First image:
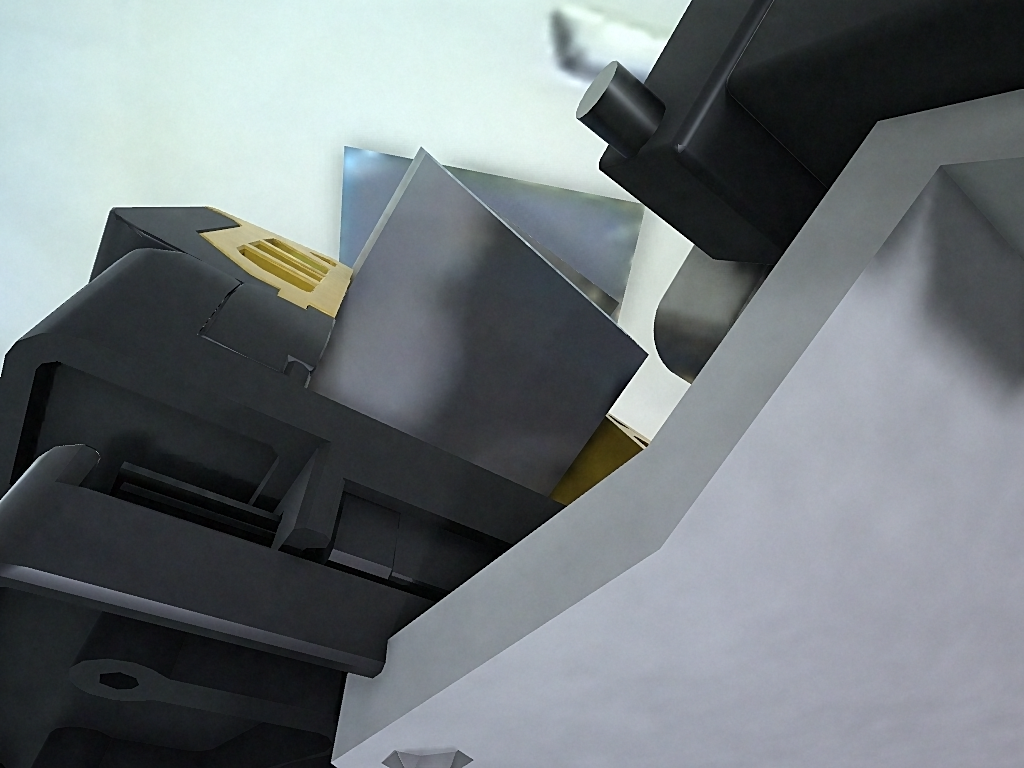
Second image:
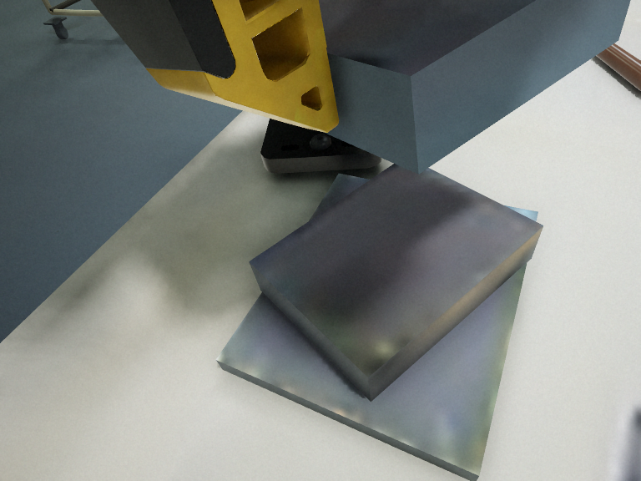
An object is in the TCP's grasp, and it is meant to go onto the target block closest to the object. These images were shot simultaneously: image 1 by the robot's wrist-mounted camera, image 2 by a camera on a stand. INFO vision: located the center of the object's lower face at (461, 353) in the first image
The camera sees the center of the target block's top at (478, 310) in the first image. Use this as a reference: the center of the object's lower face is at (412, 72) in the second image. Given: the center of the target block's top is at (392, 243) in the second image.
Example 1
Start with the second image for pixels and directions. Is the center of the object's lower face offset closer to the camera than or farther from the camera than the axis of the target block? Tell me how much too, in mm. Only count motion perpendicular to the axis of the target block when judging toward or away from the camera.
7.5 mm farther
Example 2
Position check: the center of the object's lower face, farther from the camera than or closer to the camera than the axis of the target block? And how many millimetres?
7.5 mm farther
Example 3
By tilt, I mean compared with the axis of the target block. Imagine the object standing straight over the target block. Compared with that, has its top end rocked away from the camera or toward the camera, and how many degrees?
Toward the camera, 3 degrees.
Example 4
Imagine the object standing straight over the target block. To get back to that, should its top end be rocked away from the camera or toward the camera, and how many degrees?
Away from the camera, 3 degrees.
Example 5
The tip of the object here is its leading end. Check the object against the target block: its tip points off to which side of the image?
Right
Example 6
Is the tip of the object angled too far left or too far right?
Too far right
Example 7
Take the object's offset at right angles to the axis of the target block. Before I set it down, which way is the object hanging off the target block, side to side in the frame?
Right
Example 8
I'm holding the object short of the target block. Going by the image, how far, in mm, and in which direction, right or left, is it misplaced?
5.4 mm, right
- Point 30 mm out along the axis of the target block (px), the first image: (483, 332)
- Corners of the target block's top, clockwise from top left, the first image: (421, 155), (625, 300), (524, 437), (323, 322)
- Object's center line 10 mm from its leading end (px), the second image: (409, 37)
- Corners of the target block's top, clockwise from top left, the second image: (248, 261), (406, 153), (543, 225), (370, 385)
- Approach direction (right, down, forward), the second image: [0.13, 0.67, 0.73]
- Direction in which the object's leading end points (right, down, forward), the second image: [0.23, 0.62, 0.75]
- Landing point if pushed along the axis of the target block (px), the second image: (406, 230)
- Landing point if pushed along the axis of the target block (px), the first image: (456, 300)
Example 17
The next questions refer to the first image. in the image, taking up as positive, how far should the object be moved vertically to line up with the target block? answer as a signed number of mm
-4.3 mm
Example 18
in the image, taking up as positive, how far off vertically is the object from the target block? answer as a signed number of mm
+4.3 mm
